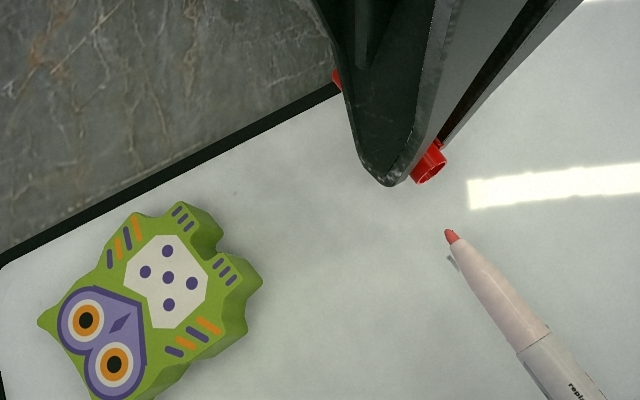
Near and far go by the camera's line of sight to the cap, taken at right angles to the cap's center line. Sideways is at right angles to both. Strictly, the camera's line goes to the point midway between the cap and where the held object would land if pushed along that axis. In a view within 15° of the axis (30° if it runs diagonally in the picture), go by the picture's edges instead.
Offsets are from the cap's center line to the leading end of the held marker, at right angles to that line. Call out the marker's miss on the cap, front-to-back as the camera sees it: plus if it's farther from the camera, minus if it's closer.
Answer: -7 mm
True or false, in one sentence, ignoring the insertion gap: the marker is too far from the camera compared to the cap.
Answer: False, it is not too far from the camera.
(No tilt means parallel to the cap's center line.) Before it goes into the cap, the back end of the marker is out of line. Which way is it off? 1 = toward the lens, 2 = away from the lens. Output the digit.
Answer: 1
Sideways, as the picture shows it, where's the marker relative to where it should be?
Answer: Too far left
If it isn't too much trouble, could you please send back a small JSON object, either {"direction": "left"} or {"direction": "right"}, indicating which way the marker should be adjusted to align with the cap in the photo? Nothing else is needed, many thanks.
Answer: {"direction": "right"}
